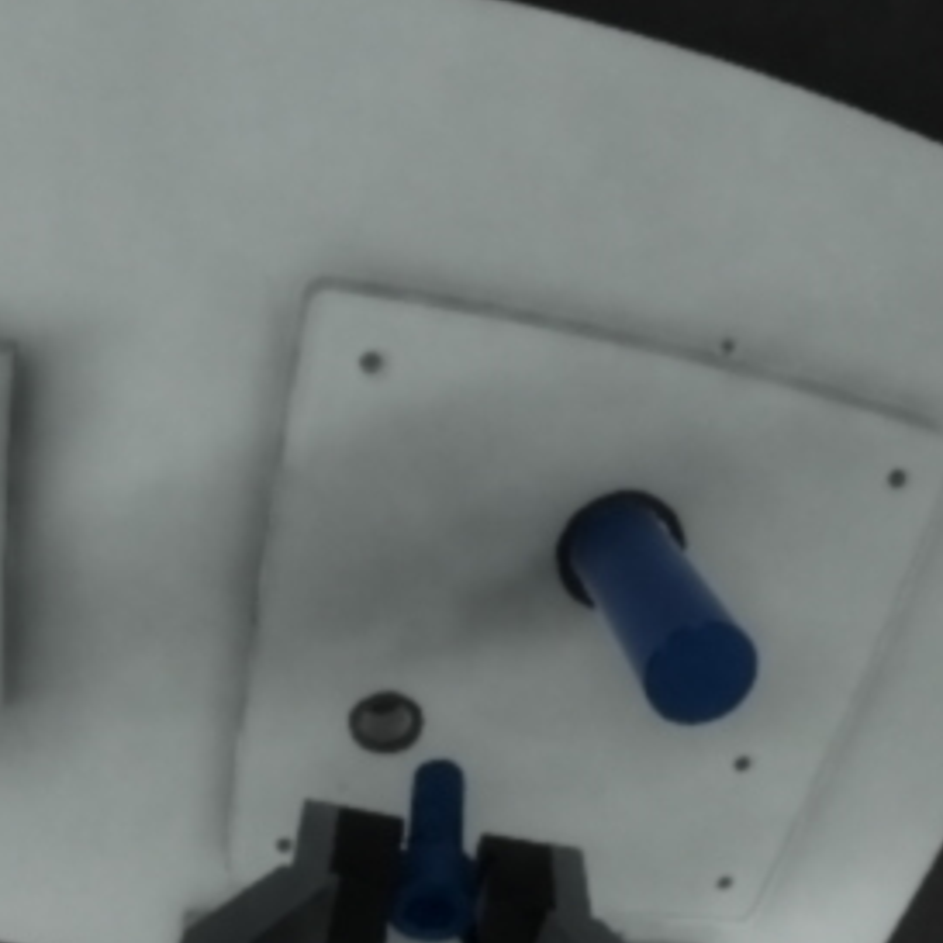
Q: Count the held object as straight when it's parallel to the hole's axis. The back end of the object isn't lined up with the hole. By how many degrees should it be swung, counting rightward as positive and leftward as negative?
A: +10°

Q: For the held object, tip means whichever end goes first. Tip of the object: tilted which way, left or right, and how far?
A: 10° to the right

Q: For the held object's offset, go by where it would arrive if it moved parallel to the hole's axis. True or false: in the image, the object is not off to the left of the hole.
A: True

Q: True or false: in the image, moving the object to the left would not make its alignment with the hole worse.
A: True

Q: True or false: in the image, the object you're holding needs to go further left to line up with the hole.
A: True

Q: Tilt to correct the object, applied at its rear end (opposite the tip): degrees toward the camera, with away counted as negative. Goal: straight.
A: 4°

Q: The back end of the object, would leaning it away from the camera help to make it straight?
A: No
